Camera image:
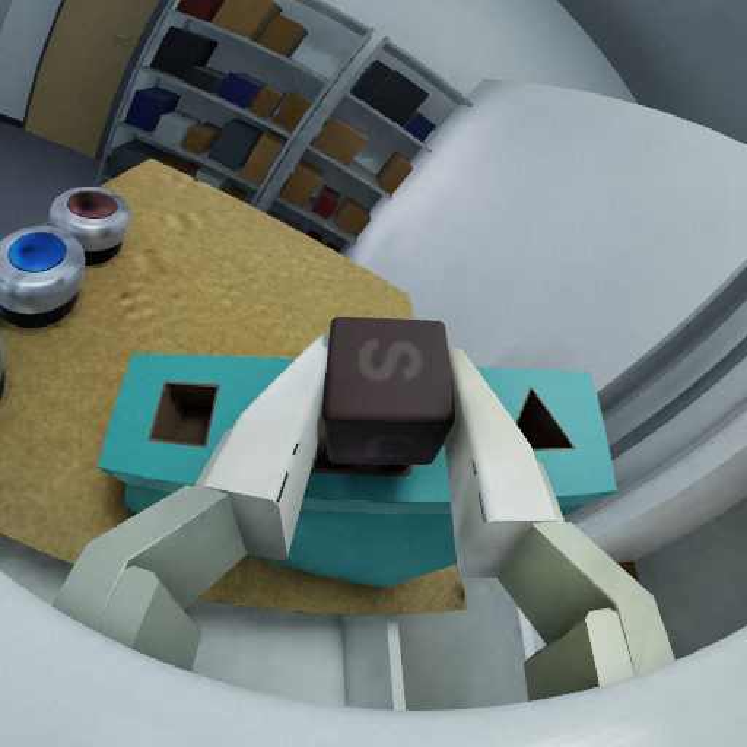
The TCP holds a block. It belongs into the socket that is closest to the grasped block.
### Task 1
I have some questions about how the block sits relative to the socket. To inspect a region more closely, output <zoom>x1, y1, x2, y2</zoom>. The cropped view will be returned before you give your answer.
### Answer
<zoom>260, 310, 500, 550</zoom>
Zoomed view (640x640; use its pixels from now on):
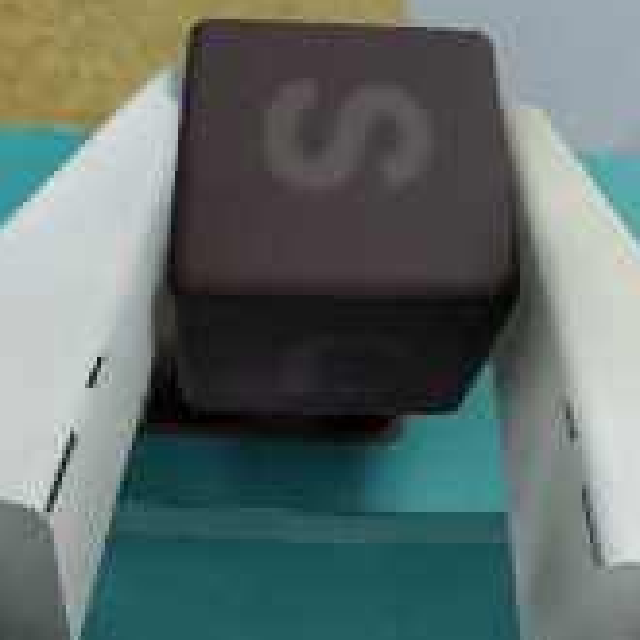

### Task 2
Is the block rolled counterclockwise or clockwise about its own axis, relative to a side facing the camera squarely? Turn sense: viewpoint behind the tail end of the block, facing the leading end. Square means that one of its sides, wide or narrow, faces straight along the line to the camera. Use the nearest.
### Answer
Counterclockwise

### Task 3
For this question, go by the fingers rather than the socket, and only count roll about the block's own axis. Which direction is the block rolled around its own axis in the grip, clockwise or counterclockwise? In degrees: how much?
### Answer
5 degrees counterclockwise

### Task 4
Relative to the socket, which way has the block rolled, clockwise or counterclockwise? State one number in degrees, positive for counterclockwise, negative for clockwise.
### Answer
+1

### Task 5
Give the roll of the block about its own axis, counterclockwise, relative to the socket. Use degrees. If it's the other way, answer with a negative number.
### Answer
+1

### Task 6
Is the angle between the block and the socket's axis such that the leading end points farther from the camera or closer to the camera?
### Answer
Closer

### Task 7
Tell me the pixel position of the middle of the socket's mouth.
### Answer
[265, 305]

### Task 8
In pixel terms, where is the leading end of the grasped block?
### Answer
[323, 294]

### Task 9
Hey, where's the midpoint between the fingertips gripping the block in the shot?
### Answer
[343, 150]

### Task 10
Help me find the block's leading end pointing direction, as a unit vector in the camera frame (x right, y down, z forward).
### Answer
[-0.05, 0.56, 0.83]

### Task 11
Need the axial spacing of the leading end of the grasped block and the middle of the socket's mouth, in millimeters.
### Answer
11.6

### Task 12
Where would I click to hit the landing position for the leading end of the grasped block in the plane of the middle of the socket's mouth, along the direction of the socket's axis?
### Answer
[318, 328]
